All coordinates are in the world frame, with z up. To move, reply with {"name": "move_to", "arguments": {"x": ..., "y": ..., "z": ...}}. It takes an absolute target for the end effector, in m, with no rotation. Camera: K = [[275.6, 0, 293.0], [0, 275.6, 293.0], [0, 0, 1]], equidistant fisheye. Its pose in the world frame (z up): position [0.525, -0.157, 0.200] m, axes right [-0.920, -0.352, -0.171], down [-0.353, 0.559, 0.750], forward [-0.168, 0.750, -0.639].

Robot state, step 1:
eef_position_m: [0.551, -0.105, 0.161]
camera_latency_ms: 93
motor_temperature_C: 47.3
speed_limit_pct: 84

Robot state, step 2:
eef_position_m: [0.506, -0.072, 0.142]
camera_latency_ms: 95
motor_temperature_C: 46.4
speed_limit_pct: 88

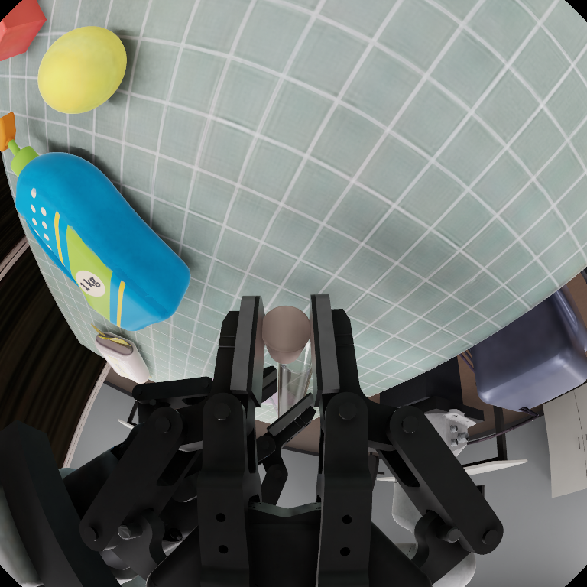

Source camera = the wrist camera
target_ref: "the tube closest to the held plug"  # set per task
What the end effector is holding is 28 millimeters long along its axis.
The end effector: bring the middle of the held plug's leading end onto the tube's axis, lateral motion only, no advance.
{"name": "move_to", "arguments": {"x": 0.500, "y": -0.074, "z": 0.142}}

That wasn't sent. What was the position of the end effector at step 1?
[0.551, -0.105, 0.161]

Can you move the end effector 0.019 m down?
{"name": "move_to", "arguments": {"x": 0.506, "y": -0.072, "z": 0.123}}
